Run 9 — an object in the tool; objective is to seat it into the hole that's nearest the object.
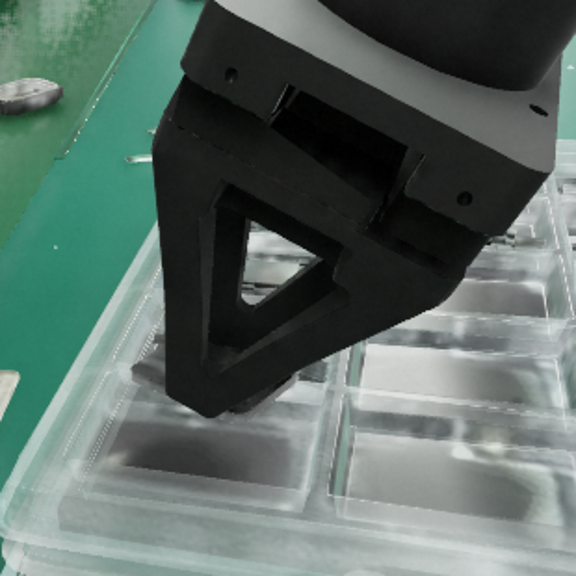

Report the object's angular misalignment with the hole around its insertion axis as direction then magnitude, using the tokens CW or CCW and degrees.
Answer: CW 24

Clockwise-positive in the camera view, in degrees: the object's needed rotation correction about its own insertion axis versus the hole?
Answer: -24°

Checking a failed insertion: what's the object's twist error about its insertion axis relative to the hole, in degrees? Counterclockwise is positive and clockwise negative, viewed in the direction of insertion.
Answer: -24°

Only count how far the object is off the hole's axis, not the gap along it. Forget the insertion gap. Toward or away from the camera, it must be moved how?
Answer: Toward the camera

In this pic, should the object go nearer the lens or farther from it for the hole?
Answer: Nearer

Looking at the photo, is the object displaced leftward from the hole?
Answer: No

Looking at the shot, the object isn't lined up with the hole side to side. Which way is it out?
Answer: Right
